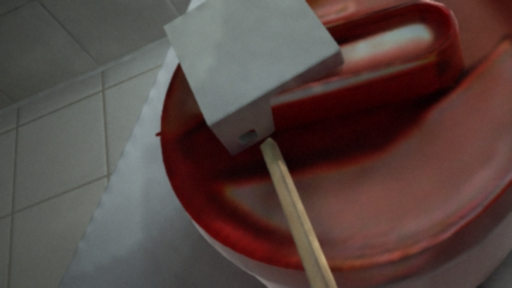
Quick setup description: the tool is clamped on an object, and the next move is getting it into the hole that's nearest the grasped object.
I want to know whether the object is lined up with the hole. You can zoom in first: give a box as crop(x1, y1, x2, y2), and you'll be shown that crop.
crop(200, 120, 320, 240)
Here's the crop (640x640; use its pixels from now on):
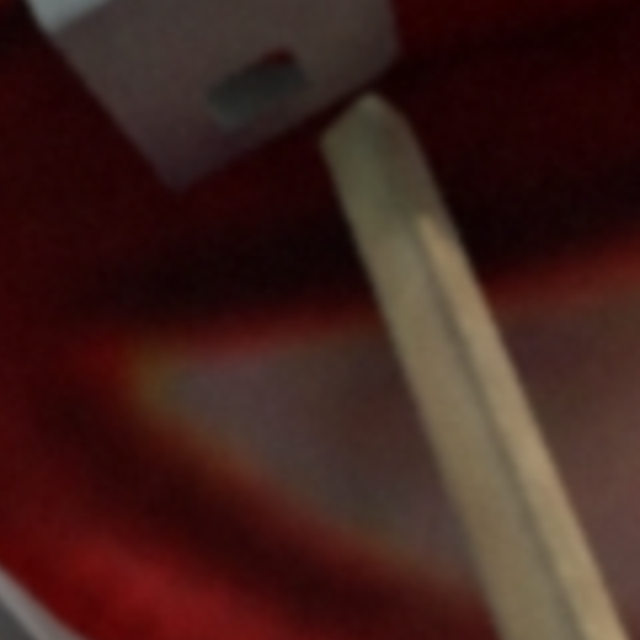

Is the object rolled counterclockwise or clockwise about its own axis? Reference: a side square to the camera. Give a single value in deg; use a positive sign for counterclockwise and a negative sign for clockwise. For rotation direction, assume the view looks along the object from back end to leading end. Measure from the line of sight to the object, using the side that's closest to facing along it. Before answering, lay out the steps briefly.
Across its leading end, its midline runs from (335, 157) to (389, 105)
Square to the camera, that would run from (326, 145) to (397, 117)
So it's rolled about 26° counterclockwise
So: 26

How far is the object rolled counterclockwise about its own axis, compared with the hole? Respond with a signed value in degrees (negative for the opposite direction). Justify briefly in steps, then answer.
Across its leading end, its midline runs from (335, 157) to (389, 105)
Matched to the hole, that would run from (328, 149) to (395, 113)
So it's rolled about 18° counterclockwise
So: 18

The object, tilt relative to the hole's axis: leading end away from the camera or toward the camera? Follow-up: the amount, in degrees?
Away, 23 degrees

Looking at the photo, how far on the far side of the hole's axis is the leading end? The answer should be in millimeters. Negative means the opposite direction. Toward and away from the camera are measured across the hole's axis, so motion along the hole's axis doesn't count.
4.0

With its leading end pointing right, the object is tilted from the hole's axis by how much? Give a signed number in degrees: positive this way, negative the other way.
4

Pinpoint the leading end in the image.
(362, 131)

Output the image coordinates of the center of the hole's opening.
(255, 89)

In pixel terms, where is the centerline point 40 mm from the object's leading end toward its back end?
(534, 562)

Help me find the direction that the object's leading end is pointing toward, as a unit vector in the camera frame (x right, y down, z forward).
[-0.18, -0.49, 0.85]

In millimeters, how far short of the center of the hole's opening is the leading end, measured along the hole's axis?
3.2 mm

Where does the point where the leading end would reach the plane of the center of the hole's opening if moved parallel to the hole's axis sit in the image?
(341, 92)

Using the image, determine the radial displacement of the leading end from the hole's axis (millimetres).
5.9 mm
